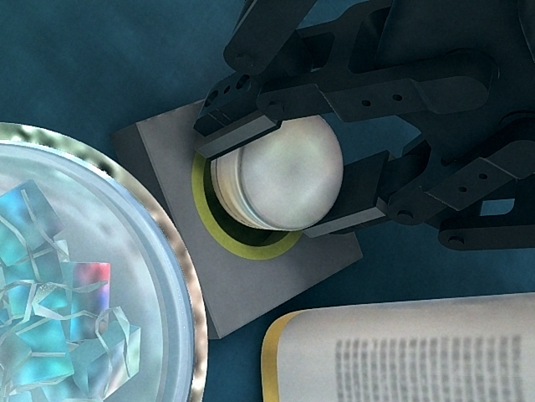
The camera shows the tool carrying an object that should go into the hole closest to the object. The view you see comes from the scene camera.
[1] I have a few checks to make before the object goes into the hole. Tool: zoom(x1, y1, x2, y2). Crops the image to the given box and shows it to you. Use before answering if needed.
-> zoom(130, 90, 390, 350)
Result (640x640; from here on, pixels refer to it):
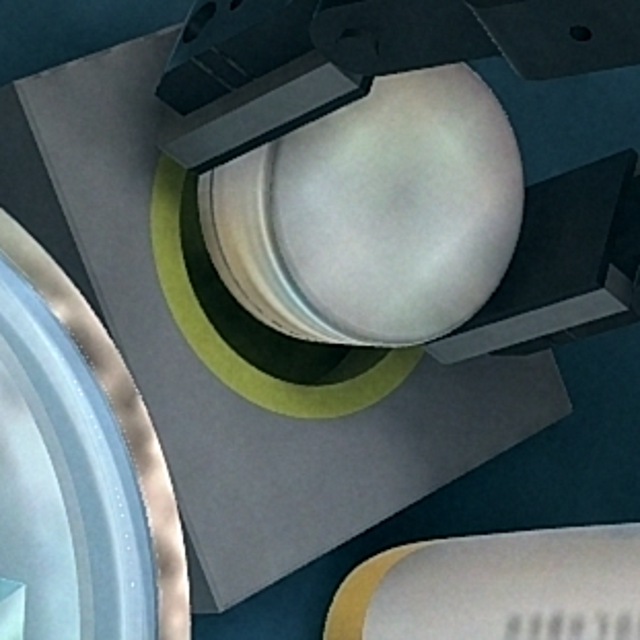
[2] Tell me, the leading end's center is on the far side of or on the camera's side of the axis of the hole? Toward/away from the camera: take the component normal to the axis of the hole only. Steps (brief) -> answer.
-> Leading end at (329, 193), hole at (306, 236)
Gap along the axis ≈ 4.6 mm
Pushed straight in, it lands at (309, 199)
Its miss has a component of 12.7 px away from the camera
Scale that way ≈ 5.74 px/mm
Offset = 12.7 / 5.74 = 2.2 mm
Answer: far side
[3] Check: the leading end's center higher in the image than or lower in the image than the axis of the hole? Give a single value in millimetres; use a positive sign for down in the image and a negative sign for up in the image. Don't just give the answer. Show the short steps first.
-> Leading end at (329, 193), hole at (306, 236)
Gap along the axis ≈ 4.6 mm
Pushed straight in, it lands at (309, 199)
Its miss has a component of 35.1 px up in the image
Scale that way ≈ 7.21 px/mm
Offset = 35.1 / 7.21 = 4.9 mm
Answer: -4.9
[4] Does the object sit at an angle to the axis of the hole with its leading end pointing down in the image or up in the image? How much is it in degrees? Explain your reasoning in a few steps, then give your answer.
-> Leading end at (329, 193)
10 mm back along its center line: (367, 193)
If it were straight, that would be at (373, 181)
The difference has a component of 10.4 px down in the image
At about 7.49 px/mm, that's 10.4 / 7.49 = 1.4 mm
Its back end leans asin(1.4 / 10) = 8° that way, so its leading end points up in the image
Answer: up, 8°
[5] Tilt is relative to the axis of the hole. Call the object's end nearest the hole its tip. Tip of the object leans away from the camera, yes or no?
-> Yes
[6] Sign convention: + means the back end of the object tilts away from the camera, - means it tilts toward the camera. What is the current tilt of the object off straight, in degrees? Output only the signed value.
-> -8
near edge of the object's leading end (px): (200, 225)
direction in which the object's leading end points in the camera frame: [-0.52, -0.03, 0.86]
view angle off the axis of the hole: 37°
